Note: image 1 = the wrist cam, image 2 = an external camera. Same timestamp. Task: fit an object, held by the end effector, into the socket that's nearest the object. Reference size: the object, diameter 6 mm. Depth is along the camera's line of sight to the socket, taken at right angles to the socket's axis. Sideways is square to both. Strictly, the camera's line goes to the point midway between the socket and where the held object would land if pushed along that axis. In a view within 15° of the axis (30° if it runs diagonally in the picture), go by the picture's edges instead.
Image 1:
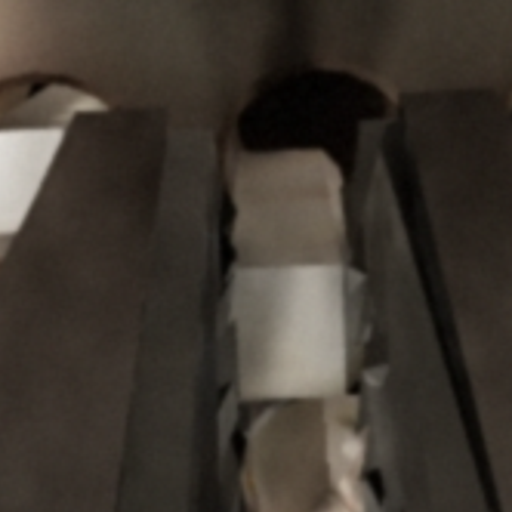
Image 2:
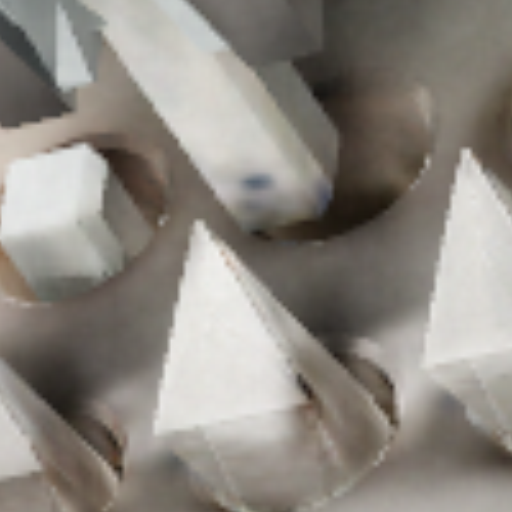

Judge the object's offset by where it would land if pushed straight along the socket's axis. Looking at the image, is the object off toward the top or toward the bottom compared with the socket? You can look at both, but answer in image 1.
It's off toward the bottom of the image.

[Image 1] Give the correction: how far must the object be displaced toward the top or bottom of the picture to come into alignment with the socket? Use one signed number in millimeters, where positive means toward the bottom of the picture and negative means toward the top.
-1.8 mm

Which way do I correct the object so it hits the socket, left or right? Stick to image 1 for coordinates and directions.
right

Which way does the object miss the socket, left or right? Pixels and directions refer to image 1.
left

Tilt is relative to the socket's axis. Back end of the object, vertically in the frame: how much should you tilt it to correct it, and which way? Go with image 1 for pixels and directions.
3°, up

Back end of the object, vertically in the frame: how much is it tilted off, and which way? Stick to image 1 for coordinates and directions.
3°, down
